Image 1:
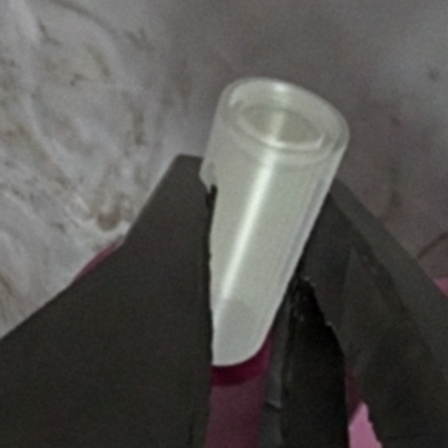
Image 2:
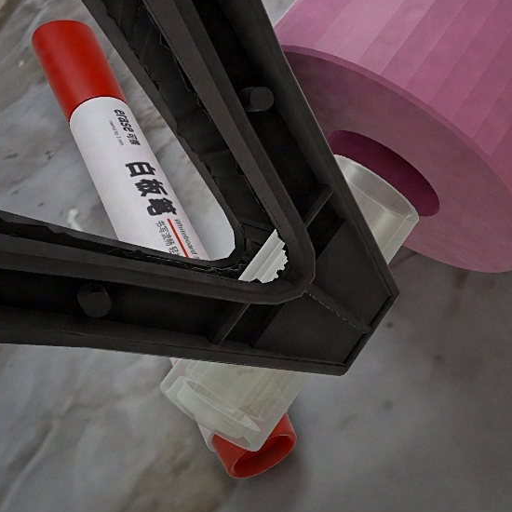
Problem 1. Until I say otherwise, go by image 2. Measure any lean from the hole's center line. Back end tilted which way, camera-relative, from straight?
Away from the camera.
